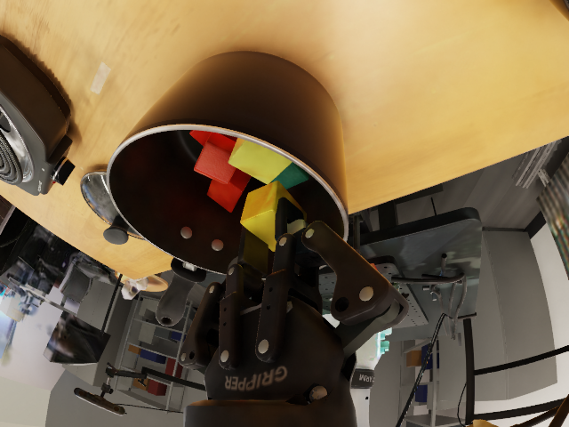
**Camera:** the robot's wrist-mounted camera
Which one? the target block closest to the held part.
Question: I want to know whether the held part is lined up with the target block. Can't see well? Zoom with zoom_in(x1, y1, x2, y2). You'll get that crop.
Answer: zoom_in(230, 130, 380, 280)
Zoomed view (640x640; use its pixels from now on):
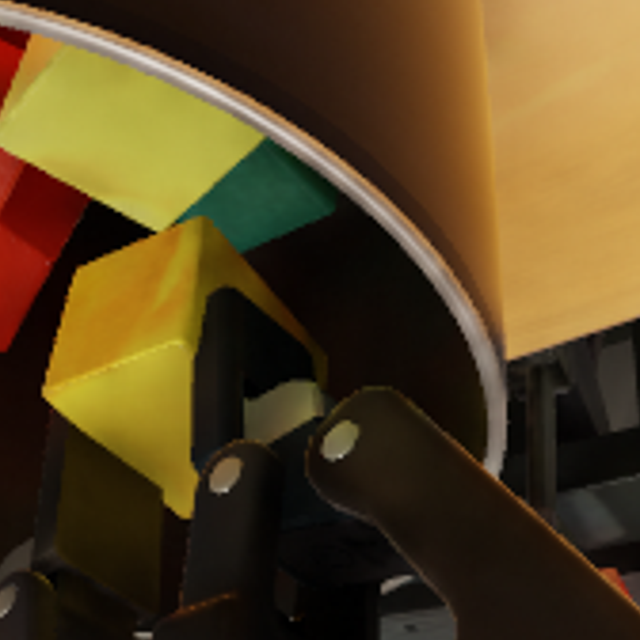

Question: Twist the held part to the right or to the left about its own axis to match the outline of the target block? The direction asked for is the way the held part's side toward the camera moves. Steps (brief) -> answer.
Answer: Across its leading end, its midline runs from (142, 337) to (271, 286)
Matched to the target block, that would run from (146, 341) to (267, 282)
So it's rolled about 5° to the right
Final answer: Left

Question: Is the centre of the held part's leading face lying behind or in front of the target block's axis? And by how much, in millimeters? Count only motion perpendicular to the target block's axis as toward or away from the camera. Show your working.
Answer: Leading end at (204, 312), target block at (226, 194)
Gap along the axis ≈ 32.0 mm
Pushed straight on, it lands at (228, 185)
Its miss has a component of 9.2 px toward the viewer
Scale that way ≈ 3.51 px/mm
Offset = 9.2 / 3.51 = 2.6 mm
Final answer: In front, 2.6 mm

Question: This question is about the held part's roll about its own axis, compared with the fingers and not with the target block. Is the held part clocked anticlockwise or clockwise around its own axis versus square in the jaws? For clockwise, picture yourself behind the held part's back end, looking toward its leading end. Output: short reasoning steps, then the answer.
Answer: Across its leading end, its midline runs from (142, 337) to (271, 286)
Square in the fingers, that would run from (147, 342) to (265, 280)
So it's rolled about 7° clockwise
Final answer: Clockwise

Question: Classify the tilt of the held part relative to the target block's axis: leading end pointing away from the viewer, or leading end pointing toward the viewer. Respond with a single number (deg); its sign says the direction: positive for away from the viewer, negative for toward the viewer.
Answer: 6
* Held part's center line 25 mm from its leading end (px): (186, 422)
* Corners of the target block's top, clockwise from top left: (115, 176), (237, 111), (338, 213), (217, 266)
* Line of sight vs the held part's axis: 47°
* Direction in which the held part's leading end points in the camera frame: [0.10, -0.74, 0.66]
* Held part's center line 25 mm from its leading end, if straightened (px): (182, 431)
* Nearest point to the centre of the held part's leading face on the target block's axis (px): (203, 321)
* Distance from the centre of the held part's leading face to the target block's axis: 2.6 mm
